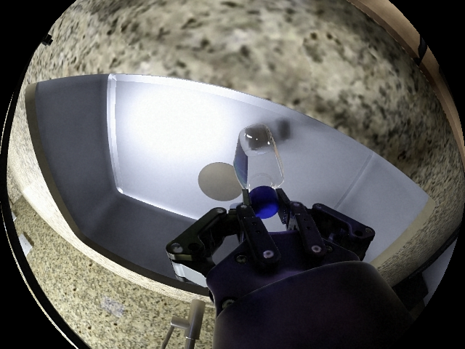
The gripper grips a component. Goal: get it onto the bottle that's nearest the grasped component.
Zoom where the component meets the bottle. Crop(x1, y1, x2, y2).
crop(210, 150, 310, 250)
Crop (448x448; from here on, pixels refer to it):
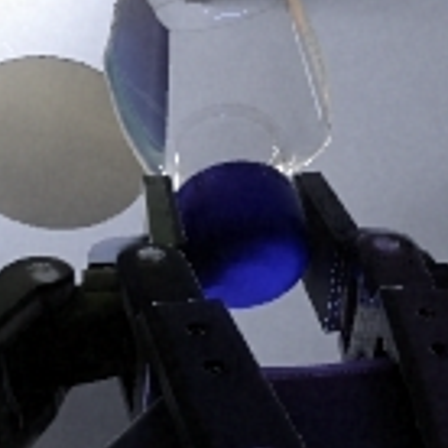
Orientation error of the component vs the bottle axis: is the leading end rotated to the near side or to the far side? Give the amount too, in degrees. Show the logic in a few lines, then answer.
If it were straight, the component would be seen about 40° from end-on
It's seen about 45° from end-on
Its back end leans 45 - 40 = 5° to the far side, so its leading end points to the near side
Answer: near side, 5 degrees
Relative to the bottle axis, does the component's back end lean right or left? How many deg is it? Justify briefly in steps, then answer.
Leading end at (233, 210)
10 mm back along its center line: (239, 241)
If it were straight, that would be at (235, 239)
The difference has a component of 3.9 px right
At about 4.52 px/mm, that's 3.9 / 4.52 = 0.9 mm
Its back end leans asin(0.9 / 10) = 5° that way, so its leading end points left
Answer: right, 5 degrees
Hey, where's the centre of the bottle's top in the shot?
(227, 167)
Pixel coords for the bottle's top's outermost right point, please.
(288, 161)
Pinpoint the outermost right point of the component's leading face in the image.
(298, 200)
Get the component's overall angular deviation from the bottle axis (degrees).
7 degrees
